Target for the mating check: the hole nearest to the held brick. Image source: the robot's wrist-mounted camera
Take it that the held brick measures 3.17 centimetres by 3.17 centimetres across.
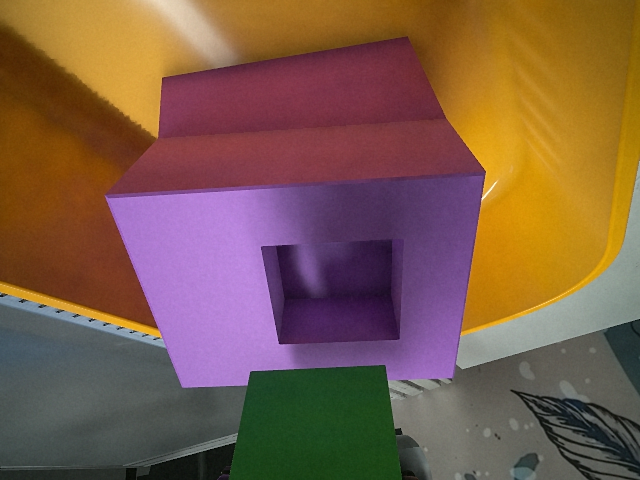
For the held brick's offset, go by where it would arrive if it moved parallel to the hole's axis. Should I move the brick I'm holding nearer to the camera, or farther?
I should move it nearer.
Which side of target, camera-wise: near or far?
Far.
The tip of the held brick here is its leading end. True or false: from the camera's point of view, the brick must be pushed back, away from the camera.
False
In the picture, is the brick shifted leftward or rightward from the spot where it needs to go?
It's shifted leftward.
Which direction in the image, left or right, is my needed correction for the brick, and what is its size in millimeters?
Right, 3.3 mm
